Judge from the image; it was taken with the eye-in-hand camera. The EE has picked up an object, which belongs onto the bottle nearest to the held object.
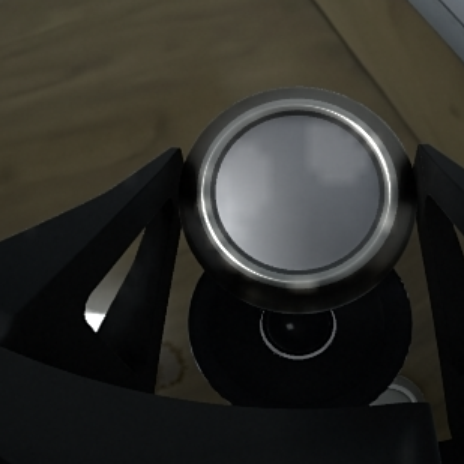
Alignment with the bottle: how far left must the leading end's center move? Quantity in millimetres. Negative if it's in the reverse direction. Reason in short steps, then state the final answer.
Leading end at x=297, y=198, bottle at x=302, y=324
Gap along the axis ≈ 6.2 mm
Pushed straight on, it lands at x=296, y=205
Its miss has a component of 6.9 px left
Scale that way ≈ 3.73 px/mm
Offset = 6.9 / 3.73 = 1.8 mm
Final answer: -1.8
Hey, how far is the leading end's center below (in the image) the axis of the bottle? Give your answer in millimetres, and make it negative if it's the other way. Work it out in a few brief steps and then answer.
Leading end at x=297, y=198, bottle at x=302, y=324
Gap along the axis ≈ 6.2 mm
Pushed straight on, it lands at x=296, y=205
Its miss has a component of 119.7 px up in the image
Scale that way ≈ 3.45 px/mm
Offset = 119.7 / 3.45 = 34.7 mm
Final answer: -34.7
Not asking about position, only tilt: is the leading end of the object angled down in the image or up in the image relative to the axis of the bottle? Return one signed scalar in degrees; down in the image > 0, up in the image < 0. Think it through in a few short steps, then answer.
Leading end at x=297, y=198
10 mm back along its center line: x=297, y=191
If it were straight, that would be at x=300, y=187
The difference has a component of 4.1 px down in the image
At about 3.67 px/mm, that's 4.1 / 3.67 = 1.1 mm
Its back end leans asin(1.1 / 10) = 6° that way, so its leading end points up in the image
Final answer: -6
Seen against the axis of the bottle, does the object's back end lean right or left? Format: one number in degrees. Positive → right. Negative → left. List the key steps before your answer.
Leading end at x=297, y=198
10 mm back along its center line: x=297, y=191
If it were straight, that would be at x=300, y=187
The difference has a component of 2.7 px left
At about 4.01 px/mm, that's 2.7 / 4.01 = 0.7 mm
Its back end leans asin(0.7 / 10) = 4° that way, so its leading end points right
Final answer: -4
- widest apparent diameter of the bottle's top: 227 px
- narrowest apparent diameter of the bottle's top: 204 px
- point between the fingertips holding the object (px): x=297, y=167
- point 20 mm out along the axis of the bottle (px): x=309, y=323
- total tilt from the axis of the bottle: 7°
